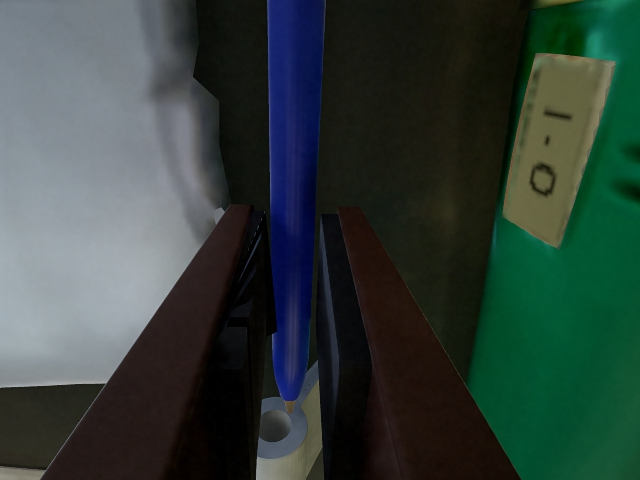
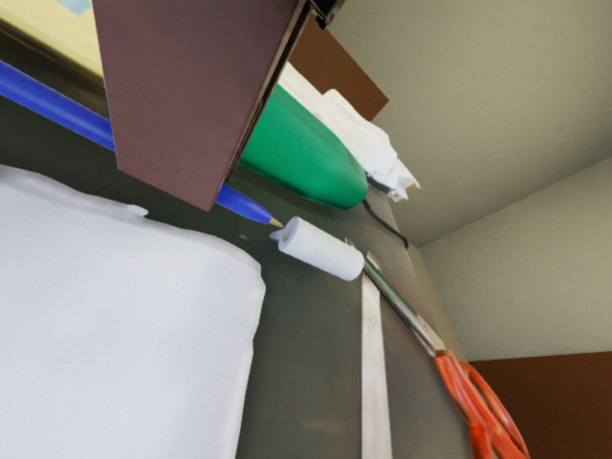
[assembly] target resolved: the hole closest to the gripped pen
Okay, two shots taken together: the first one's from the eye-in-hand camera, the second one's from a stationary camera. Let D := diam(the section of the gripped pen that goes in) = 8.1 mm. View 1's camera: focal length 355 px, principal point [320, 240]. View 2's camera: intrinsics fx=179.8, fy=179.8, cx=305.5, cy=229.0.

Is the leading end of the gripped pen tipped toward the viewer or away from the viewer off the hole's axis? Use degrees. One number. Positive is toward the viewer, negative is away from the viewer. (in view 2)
0

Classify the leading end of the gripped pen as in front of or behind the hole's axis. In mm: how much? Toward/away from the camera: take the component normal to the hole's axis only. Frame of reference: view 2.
4 mm behind

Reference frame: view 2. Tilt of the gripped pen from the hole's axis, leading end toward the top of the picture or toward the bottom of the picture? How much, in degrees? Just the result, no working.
1° down

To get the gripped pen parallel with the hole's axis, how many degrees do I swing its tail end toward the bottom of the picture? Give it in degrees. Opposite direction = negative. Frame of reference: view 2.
1

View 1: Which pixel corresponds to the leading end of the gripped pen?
[289, 414]

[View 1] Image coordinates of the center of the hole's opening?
[273, 425]

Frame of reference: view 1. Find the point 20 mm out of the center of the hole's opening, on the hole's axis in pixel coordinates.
[271, 367]

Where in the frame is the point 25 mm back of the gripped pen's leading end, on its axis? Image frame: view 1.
[290, 339]

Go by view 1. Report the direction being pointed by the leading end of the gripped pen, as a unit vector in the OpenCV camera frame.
[-0.05, 0.89, 0.46]

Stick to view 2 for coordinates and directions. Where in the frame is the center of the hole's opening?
[288, 233]

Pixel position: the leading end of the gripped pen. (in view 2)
[284, 227]

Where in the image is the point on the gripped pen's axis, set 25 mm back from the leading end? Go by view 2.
[232, 200]

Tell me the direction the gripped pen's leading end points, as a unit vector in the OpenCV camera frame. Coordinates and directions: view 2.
[0.80, 0.44, 0.39]

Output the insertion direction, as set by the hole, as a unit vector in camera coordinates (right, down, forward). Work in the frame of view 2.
[0.81, 0.44, 0.40]

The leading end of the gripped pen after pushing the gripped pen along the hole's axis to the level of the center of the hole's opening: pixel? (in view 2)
[287, 228]

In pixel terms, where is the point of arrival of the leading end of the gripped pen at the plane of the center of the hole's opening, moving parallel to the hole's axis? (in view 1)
[289, 418]
